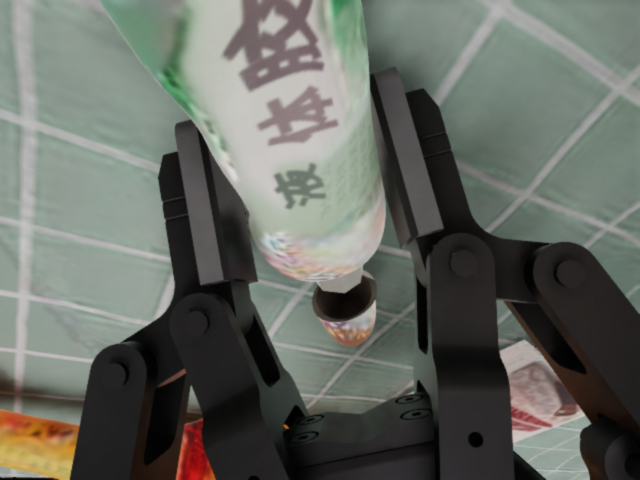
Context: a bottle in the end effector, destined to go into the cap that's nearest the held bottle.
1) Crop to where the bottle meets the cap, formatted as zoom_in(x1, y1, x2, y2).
zoom_in(140, 60, 440, 360)
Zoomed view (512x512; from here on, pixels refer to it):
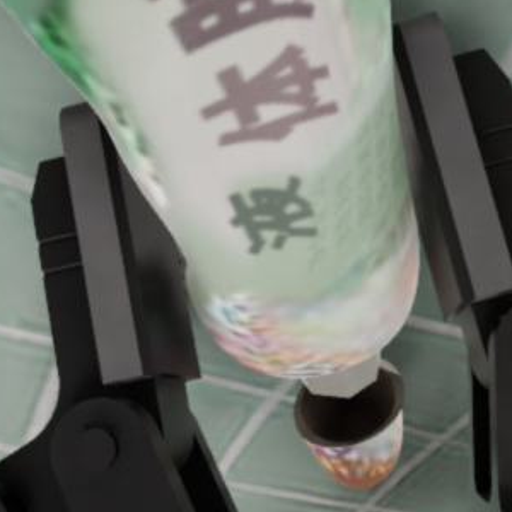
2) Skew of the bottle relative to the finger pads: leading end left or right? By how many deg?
right, 2 deg
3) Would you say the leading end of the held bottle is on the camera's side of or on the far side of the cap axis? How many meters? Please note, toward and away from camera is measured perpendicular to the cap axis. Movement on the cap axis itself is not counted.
far side, 0.0024 m
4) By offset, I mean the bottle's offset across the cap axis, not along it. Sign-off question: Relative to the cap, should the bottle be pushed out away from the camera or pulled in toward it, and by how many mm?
In toward the camera, 2.4 mm
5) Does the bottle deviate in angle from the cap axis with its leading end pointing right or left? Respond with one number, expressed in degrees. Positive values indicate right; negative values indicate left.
0
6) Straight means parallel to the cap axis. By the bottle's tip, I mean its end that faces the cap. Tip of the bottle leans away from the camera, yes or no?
Yes
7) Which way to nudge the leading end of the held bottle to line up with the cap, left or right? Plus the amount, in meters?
left, 0.0018 m
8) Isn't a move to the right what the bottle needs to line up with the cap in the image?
No
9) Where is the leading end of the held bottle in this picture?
(340, 355)
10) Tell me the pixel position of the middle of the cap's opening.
(347, 400)
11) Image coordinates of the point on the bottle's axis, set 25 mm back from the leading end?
(311, 278)
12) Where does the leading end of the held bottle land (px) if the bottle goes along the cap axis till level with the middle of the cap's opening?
(352, 388)
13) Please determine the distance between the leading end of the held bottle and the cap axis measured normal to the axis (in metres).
0.0030 m
